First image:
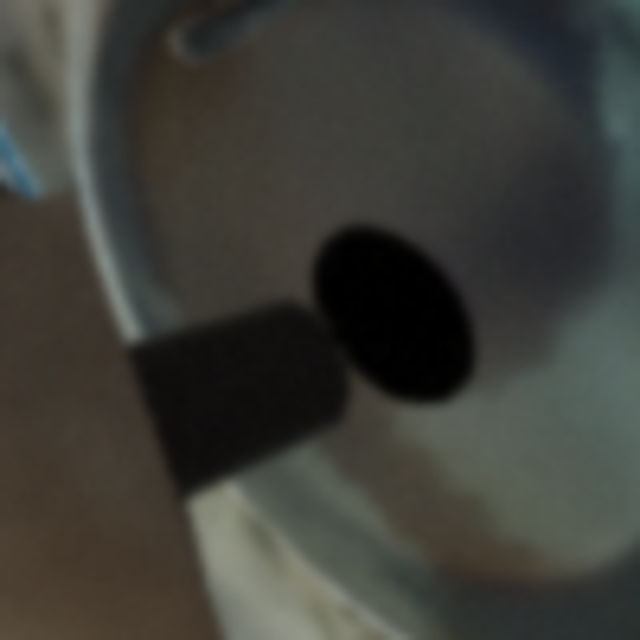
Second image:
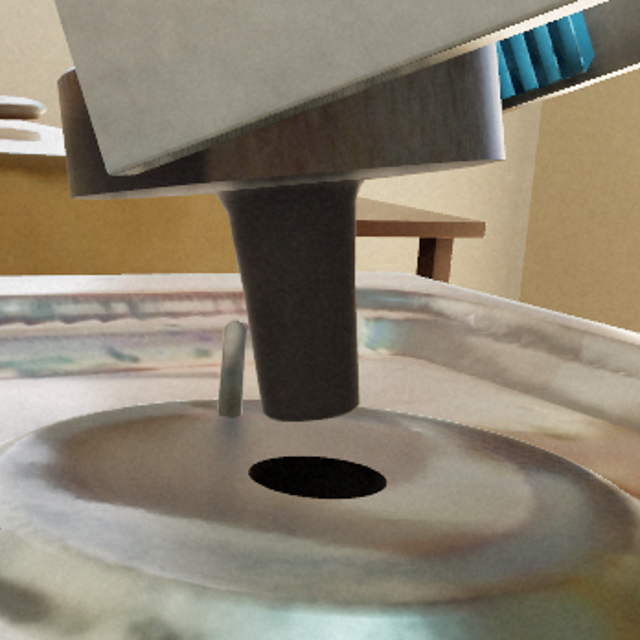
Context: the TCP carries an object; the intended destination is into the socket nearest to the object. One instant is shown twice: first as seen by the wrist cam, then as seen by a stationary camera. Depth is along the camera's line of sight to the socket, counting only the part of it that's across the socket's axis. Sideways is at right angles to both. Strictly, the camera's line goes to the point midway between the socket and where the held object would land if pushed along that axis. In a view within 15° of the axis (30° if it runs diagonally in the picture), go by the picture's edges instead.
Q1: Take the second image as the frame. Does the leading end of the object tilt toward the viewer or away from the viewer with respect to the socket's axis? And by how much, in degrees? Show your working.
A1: If it were straight, the object would be seen about 75° from end-on
It's seen about 80° from end-on
Its rear end leans 80 - 75 = 5° away from the viewer, so its leading end points toward the viewer
Answer: toward, 5°
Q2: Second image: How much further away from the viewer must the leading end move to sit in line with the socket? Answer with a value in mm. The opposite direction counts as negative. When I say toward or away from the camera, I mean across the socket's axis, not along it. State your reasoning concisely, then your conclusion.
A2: The second image: leading end at (311, 413), socket at (317, 476)
The first image: leading end at (308, 363), socket at (389, 316)
Let g be the gap along the axis, d the offset away from the second image's camera, and s the offset to the right in the second image
s ≈ -1.8 mm
In the second image it looks 9.4 mm out along the axis: 0.95 g + 0.3 d = 9.4
In the first image it looks 9.3 mm out along the axis: 0.78 g - 0.54 d - 0.31 s = 9.3
Solving: g = 10.3 mm, d = -1.3 mm
Answer: 1.3
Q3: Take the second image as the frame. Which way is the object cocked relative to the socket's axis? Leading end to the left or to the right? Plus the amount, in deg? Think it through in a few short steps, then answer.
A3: Leading end at (311, 413)
30 mm back along its center line: (292, 214)
If it were straight, that would be at (328, 214)
The difference has a component of 36.1 px to the left
At about 6.81 px/mm, that's 36.1 / 6.81 = 5.3 mm
Its rear end leans asin(5.3 / 30) = 10° that way, so its leading end points to the right
Answer: right, 10°
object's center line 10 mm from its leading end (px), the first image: (230, 394)
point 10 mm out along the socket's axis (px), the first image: (325, 361)
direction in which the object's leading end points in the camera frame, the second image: [0.09, 0.99, 0.11]
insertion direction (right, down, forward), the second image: [-0.09, 0.98, 0.18]
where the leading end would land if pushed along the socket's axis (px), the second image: (306, 478)
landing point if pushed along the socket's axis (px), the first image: (374, 317)
